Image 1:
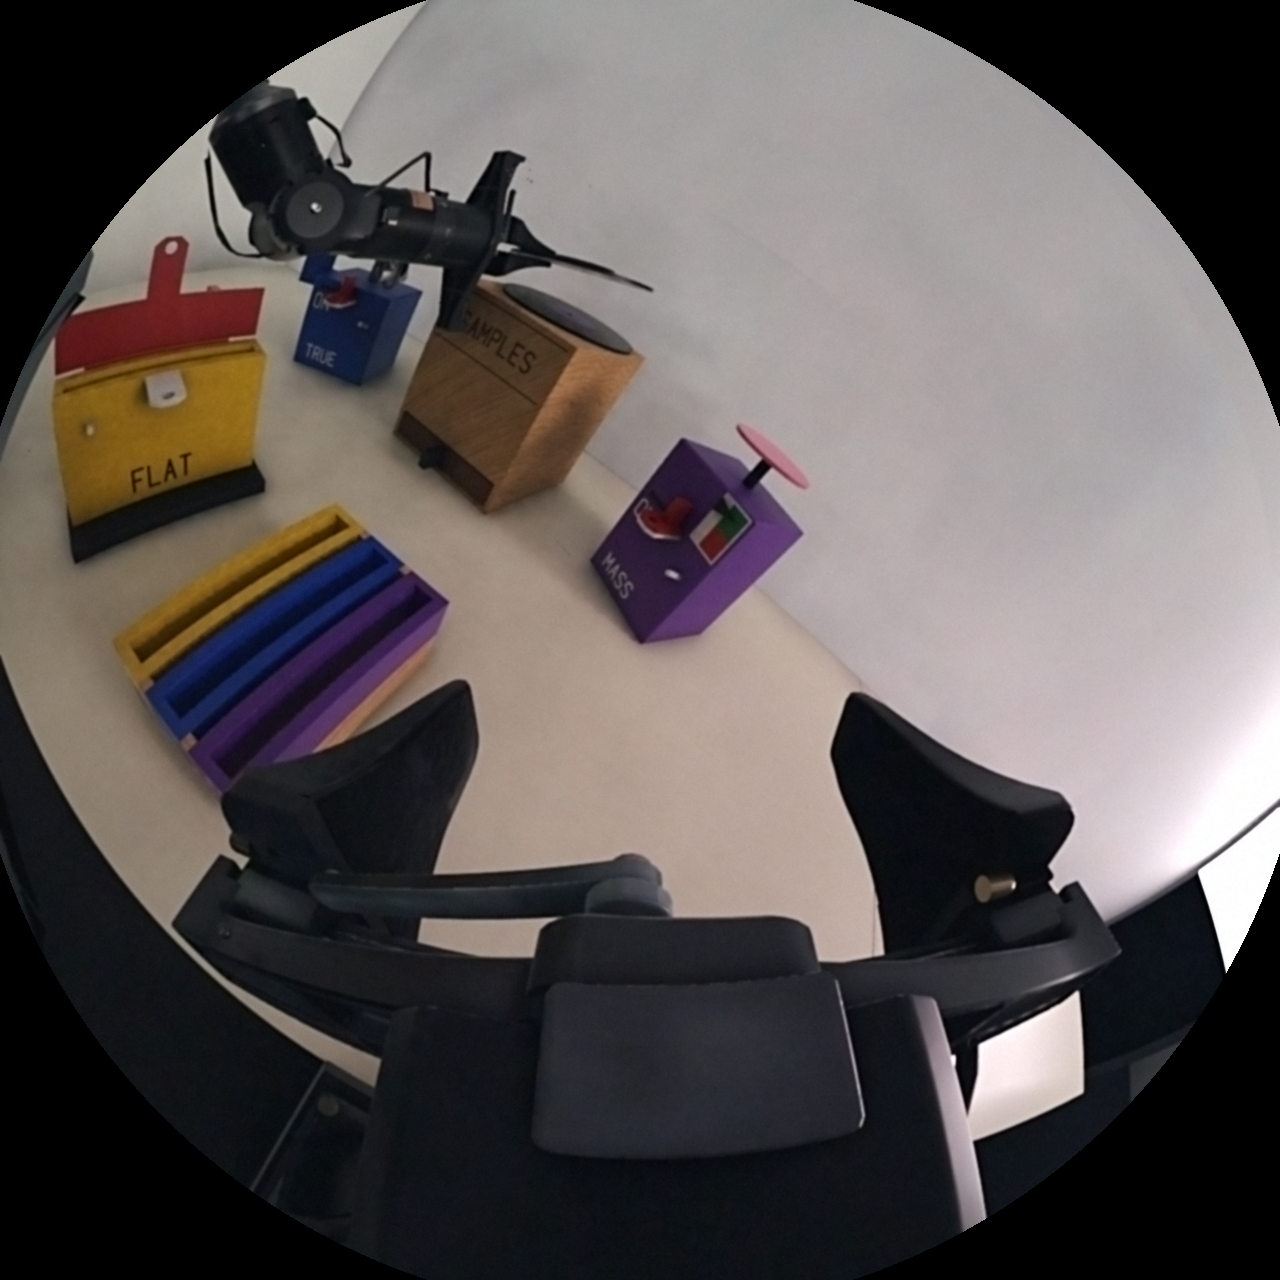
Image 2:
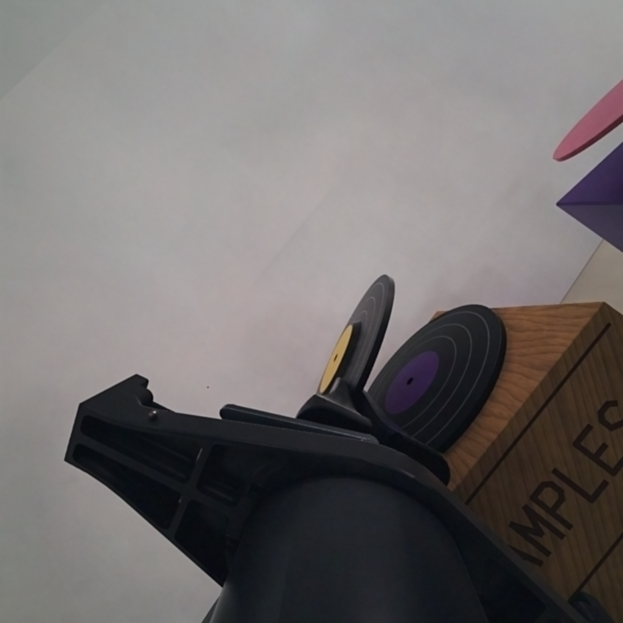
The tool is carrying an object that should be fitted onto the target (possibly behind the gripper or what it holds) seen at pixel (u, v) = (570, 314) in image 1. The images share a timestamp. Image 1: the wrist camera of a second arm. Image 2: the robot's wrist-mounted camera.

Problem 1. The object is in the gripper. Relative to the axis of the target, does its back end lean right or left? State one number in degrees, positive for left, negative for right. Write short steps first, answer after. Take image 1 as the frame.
Leading end at (582, 270)
10 mm back along its center line: (585, 261)
If it were straight, that would be at (587, 262)
The difference has a component of 2.0 px left
At about 0.97 px/mm, that's 2.0 / 0.97 = 2.1 mm
Its back end leans asin(2.1 / 10) = 12° that way, so its leading end points right
Final answer: +12
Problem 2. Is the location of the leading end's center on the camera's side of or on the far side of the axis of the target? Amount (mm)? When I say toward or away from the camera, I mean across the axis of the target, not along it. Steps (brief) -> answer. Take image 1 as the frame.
Image 1: leading end at (582, 270), target at (570, 314)
Image 2: leading end at (345, 362), target at (409, 381)
Let g be the gap along the axis, d the offset away from image 1's camera, and s the offset to the right in image 1
s ≈ -14.7 mm
In image 1 it looks 47.7 mm out along the axis: 0.99 g + 0.15 d = 47.7
In image 2 it looks 19.7 mm across the axis (down is positive): 0.51 d - 0.86 s = 19.7
Solving: g = 46.1 mm, d = 13.8 mm
Final answer: Far side, 13.8 mm
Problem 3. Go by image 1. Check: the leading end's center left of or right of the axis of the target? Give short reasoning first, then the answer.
Leading end at (582, 270), target at (570, 314)
Gap along the axis ≈ 46.2 mm
Pushed straight on, it lands at (558, 306)
Its miss has a component of 14.0 px left
Scale that way ≈ 0.96 px/mm
Offset = 14.0 / 0.96 = 14.6 mm
Final answer: Left
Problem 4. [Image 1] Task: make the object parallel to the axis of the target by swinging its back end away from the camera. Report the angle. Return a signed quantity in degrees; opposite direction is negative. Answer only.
-5
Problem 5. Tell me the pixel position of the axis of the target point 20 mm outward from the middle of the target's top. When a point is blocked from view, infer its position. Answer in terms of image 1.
(580, 298)
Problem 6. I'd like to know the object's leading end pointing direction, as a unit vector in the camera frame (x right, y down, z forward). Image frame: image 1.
[-0.36, 0.70, 0.62]
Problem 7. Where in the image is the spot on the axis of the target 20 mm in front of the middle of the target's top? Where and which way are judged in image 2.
(388, 364)
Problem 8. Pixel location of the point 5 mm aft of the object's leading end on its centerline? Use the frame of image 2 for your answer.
(340, 359)
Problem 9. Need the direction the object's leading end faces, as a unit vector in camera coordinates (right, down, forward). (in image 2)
[0.90, 0.43, -0.02]
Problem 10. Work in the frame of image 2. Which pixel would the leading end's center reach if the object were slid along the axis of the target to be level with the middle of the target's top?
(392, 399)
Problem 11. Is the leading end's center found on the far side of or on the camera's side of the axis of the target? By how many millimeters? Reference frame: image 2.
Far side, 5.4 mm
